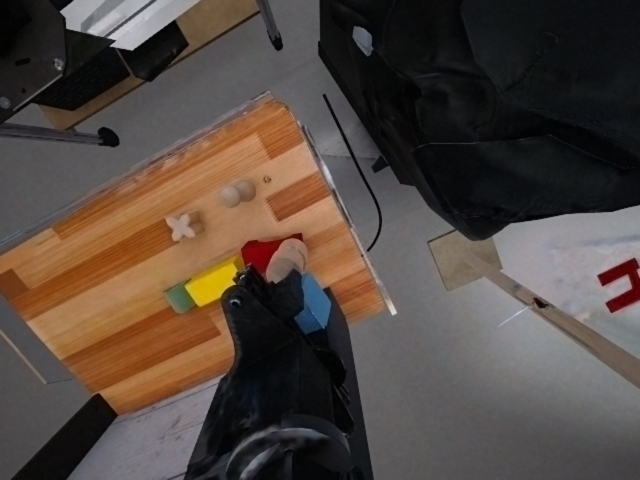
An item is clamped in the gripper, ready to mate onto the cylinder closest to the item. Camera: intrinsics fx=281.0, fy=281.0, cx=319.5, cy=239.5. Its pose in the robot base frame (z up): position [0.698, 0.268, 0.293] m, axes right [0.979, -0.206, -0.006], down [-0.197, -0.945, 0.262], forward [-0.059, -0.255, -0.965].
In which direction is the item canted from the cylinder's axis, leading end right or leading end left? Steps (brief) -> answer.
Leading end at [303, 294]
20 mm back along its center line: [297, 311]
If it were straight, that would be at [301, 307]
The difference has a component of 3.6 px left
At about 1.53 px/mm, that's 3.6 / 1.53 = 2.4 mm
Its tail end leans asin(2.4 / 20) = 7° that way, so its leading end points right
Final answer: Right
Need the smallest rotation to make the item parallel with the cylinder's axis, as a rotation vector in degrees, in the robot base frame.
[-7, 11, 0]
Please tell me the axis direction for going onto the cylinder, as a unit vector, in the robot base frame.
[0.00, 0.00, -1.00]
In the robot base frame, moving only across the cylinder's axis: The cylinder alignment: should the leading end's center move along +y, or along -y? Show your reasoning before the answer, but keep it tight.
Move right ≈ -18.1 mm, along [0.90, -0.43, 0.00]
Move farther from the camera ≈ -0.8 mm, along [-0.43, -0.90, 0.00]
y: -18.1 × -0.43 + -0.8 × -0.9 = 8.5 mm
Final answer: +y
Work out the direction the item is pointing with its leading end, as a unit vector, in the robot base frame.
[0.19, 0.12, -0.97]
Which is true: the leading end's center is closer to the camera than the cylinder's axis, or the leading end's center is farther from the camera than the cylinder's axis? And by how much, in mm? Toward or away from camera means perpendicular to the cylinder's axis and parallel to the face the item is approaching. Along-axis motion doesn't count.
Farther, 0.8 mm
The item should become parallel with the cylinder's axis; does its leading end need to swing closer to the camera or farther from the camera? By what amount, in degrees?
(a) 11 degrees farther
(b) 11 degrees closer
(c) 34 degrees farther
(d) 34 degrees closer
a
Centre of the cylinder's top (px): [283, 274]
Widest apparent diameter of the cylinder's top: 36 px
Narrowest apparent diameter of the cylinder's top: 33 px
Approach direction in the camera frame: [0.01, -0.26, 0.97]
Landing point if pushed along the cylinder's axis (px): [305, 280]
